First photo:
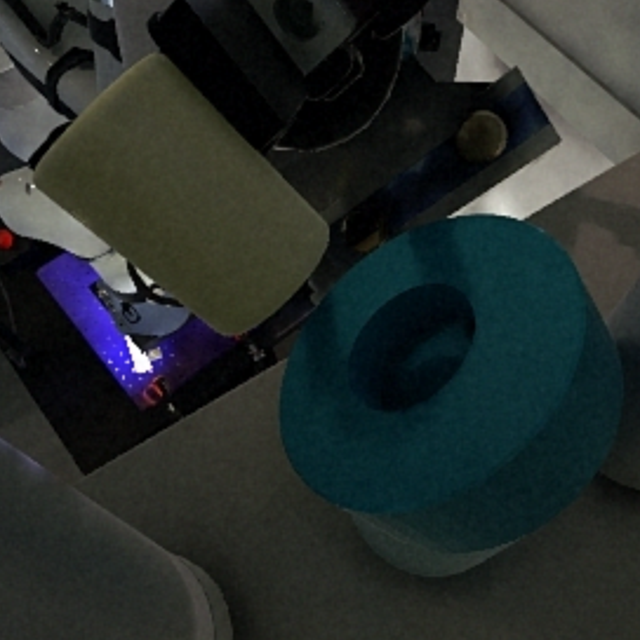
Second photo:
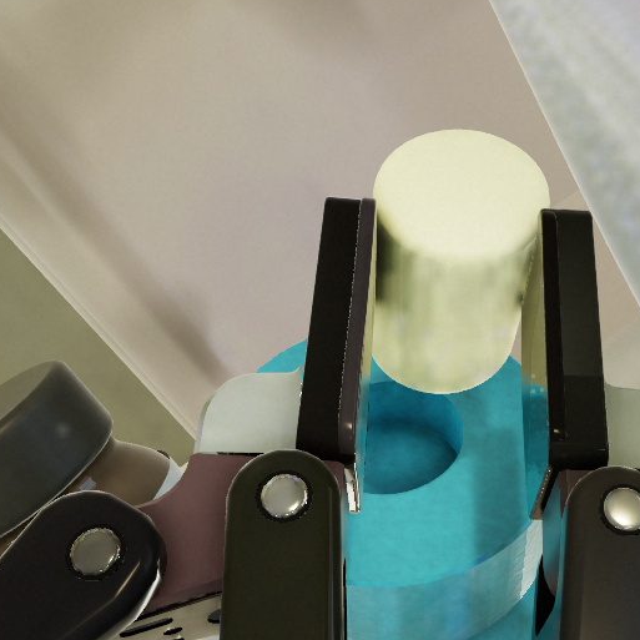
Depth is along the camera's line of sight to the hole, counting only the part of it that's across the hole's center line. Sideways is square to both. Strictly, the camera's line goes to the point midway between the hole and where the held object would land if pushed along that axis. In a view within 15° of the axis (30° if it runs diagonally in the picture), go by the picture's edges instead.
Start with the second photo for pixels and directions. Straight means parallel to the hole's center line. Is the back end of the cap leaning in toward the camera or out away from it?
toward
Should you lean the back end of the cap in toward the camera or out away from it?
away
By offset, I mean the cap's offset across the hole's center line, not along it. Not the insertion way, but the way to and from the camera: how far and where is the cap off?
1 mm too close to the camera
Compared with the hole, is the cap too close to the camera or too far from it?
Too close
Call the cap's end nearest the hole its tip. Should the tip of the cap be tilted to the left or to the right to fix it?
The tip should be tilted to the right.
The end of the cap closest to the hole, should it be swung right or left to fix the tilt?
It should be swung right.
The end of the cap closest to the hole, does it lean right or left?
It leans left.
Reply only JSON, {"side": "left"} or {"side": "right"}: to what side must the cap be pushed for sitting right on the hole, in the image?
{"side": "left"}
